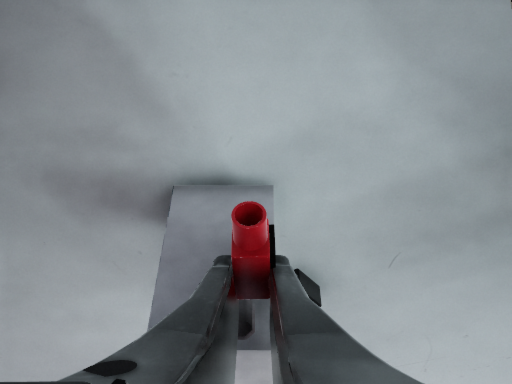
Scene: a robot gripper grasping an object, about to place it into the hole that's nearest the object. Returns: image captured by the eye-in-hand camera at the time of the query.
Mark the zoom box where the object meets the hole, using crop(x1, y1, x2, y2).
crop(190, 194, 380, 384)
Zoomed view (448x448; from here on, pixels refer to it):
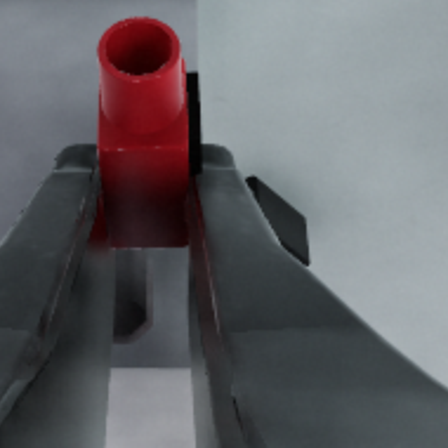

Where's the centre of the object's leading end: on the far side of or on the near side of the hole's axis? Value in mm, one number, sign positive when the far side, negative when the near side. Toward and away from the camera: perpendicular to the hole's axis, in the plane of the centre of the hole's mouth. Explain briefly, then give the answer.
Leading end at x=154, y=202, hole at x=100, y=287
Gap along the axis ≈ 19.9 mm
Pushed straight in, it lands at x=156, y=273
Its miss has a component of 9.5 px to the far side
Scale that way ≈ 6.29 px/mm
Offset = 9.5 / 6.29 = 1.5 mm
Final answer: 1.5

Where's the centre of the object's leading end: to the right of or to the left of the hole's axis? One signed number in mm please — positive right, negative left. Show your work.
Leading end at x=154, y=202, hole at x=100, y=287
Gap along the axis ≈ 19.9 mm
Pushed straight in, it lands at x=156, y=273
Its miss has a component of 57.4 px right
Scale that way ≈ 6.83 px/mm
Offset = 57.4 / 6.83 = 8.4 mm
Final answer: 8.4

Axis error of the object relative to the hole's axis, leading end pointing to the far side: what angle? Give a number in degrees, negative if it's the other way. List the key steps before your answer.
If it were straight, the object would be seen about 31° from end-on
It's seen about 30° from end-on
Its tail end leans 31 - 30 = 1° to the near side, so its leading end points to the far side
Final answer: 1
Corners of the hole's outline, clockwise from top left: x=56, y=240, x=147, y=240, x=146, y=336, x=49, y=336
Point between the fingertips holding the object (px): x=153, y=128
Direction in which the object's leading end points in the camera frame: [0.03, 0.66, 0.75]
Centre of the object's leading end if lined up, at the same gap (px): x=92, y=217
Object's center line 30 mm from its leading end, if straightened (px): x=151, y=62
